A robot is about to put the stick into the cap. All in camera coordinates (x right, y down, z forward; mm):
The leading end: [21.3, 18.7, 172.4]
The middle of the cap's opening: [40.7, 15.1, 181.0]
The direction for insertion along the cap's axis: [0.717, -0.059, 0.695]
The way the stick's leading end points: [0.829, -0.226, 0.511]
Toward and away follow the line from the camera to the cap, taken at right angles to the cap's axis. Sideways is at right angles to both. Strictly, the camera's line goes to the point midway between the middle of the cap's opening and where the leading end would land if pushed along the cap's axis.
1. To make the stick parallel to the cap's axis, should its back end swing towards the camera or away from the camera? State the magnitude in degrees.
towards, 14.2°
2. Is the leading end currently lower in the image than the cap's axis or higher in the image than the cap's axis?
lower
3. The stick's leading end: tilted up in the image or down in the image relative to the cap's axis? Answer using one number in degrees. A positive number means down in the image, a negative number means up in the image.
-6.7
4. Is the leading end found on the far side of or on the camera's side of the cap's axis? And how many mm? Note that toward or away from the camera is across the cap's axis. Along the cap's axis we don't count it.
far side, 7.8 mm
